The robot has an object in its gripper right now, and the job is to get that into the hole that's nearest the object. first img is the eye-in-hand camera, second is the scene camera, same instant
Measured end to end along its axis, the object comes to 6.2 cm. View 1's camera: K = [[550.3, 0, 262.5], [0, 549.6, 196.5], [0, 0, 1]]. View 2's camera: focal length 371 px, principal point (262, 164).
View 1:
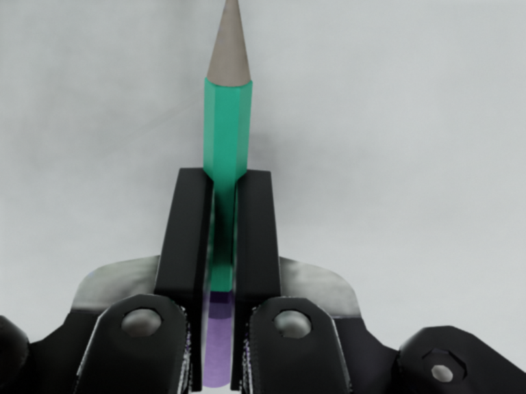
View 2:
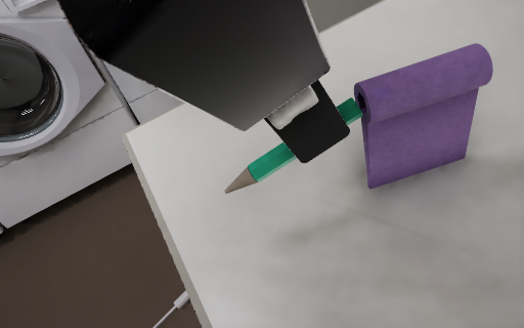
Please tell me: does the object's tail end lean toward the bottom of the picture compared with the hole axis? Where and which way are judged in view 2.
yes
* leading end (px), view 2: (357, 106)
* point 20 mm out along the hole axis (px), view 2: (311, 120)
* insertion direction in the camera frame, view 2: [0.95, -0.32, -0.01]
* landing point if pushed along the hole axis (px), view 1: (220, 284)
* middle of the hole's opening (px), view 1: (219, 286)
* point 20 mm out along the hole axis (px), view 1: (223, 238)
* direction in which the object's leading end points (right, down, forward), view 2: [0.82, -0.53, -0.21]
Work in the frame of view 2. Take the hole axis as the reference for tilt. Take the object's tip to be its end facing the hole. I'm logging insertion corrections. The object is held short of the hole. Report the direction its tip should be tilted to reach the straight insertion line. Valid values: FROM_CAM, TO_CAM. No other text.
FROM_CAM
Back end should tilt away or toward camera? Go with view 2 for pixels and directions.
toward
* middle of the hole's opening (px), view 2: (362, 103)
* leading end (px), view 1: (220, 281)
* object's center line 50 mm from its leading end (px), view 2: (249, 176)
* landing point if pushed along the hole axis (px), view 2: (362, 104)
